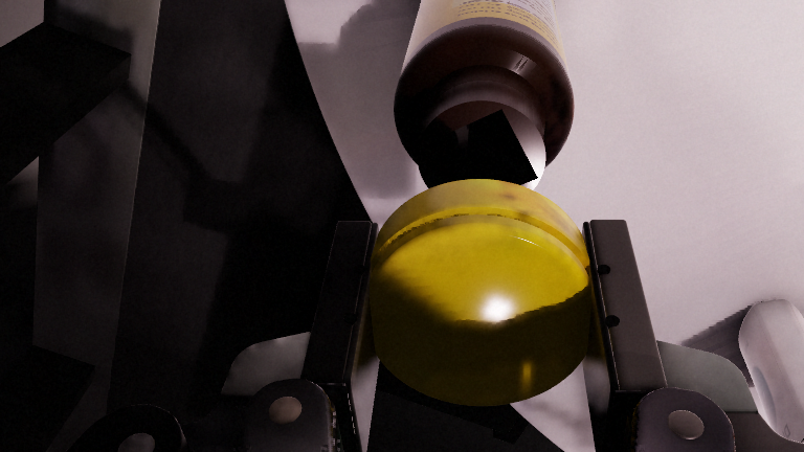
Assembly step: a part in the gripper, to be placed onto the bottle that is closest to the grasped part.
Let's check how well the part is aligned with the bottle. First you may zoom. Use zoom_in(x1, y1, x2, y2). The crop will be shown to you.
zoom_in(250, 2, 700, 452)
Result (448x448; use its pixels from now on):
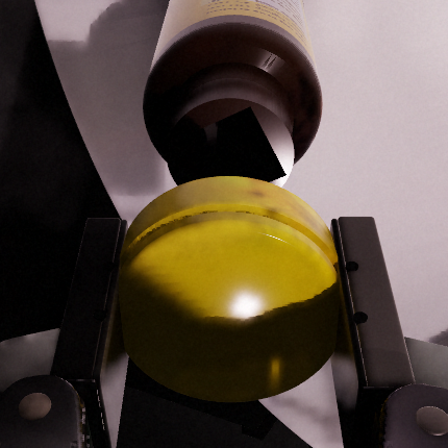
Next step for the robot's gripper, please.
Tilt the part's tail end 2° farther from the camera, pivoting on its leading end. Move the part 5 mm farther from the camera. Then push it straight on.
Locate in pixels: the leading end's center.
(227, 272)
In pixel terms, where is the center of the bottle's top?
(229, 156)
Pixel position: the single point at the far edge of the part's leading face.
(223, 353)
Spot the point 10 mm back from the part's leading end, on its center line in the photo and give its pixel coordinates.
(226, 306)
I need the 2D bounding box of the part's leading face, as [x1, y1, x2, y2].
[119, 176, 338, 353]
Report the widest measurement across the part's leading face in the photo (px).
220
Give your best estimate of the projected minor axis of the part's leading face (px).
177
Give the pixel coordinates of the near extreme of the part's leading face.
(230, 176)
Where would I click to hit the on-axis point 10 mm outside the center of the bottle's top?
(228, 177)
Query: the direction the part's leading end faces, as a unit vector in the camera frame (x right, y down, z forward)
[0.09, -0.53, 0.84]
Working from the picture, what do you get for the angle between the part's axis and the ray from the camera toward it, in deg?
36
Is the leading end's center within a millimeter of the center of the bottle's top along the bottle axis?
no
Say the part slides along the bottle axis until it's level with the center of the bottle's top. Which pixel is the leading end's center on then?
(231, 138)
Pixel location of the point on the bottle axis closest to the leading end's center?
(223, 293)
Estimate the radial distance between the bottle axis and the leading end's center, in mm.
5
